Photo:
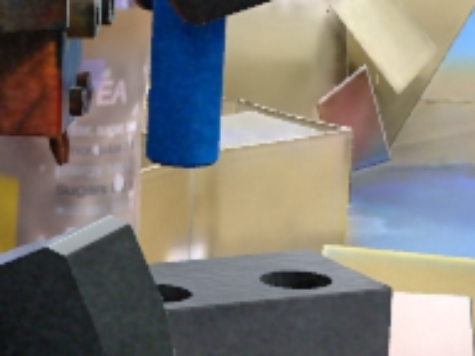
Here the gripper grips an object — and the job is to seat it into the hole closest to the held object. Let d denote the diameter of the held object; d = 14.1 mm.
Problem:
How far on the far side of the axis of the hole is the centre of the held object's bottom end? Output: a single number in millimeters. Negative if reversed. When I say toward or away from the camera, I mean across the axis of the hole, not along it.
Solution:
-7
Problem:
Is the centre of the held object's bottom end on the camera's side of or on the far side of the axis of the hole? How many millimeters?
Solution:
Camera's side, 7 mm
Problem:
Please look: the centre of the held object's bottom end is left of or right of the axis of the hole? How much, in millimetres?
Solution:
Right, 5 mm
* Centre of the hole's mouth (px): [154, 293]
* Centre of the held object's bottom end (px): [181, 161]
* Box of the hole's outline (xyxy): [117, 283, 192, 303]
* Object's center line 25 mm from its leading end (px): [188, 32]
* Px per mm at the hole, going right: 5.0
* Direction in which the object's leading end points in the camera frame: [-0.03, 0.96, 0.26]
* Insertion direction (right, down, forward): [-0.01, 0.97, 0.26]
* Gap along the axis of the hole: 29 mm
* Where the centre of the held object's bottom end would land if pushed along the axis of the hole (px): [177, 303]
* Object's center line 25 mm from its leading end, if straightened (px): [185, 32]
